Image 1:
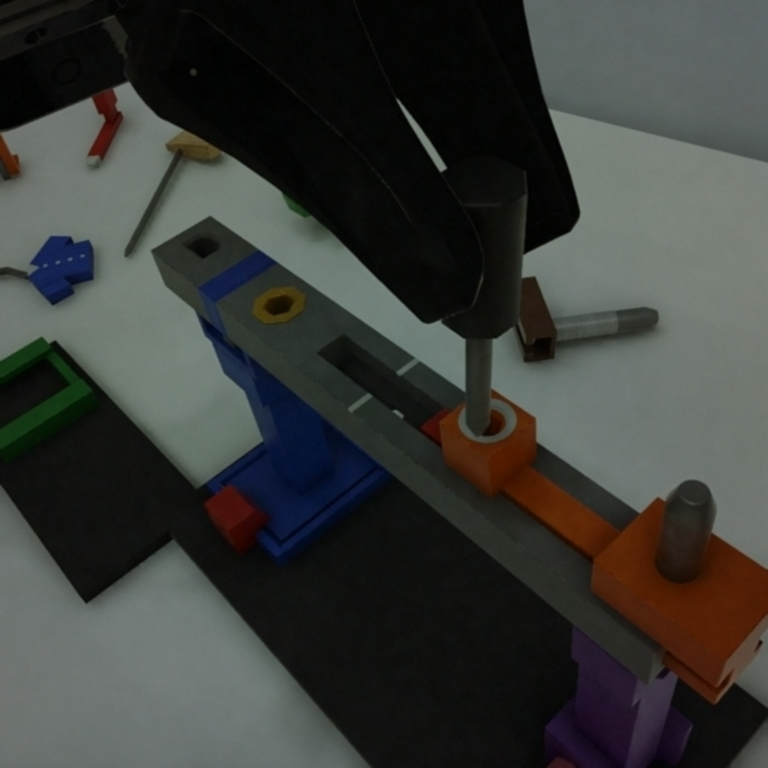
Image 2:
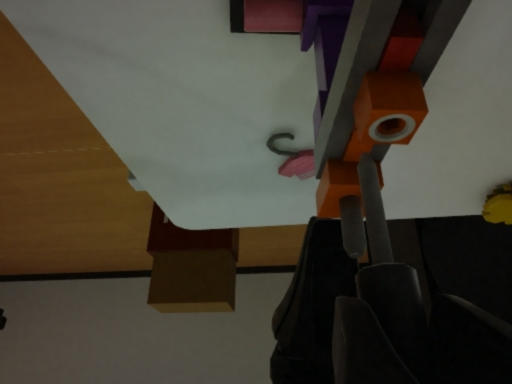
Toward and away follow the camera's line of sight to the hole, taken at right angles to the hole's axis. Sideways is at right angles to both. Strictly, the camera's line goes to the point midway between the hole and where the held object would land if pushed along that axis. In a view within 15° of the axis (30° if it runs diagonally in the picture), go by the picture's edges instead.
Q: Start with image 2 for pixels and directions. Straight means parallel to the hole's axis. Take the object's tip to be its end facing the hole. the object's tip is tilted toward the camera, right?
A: yes

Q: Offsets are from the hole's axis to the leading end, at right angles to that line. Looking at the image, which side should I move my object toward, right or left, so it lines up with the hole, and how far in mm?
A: Right, 10.0 mm

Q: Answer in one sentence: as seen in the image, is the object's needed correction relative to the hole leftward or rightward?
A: Its needed correction is rightward.

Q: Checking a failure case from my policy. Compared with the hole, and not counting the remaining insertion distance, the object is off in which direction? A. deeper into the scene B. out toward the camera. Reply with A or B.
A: A

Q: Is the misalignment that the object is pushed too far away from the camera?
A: Yes

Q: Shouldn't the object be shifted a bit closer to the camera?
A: Yes
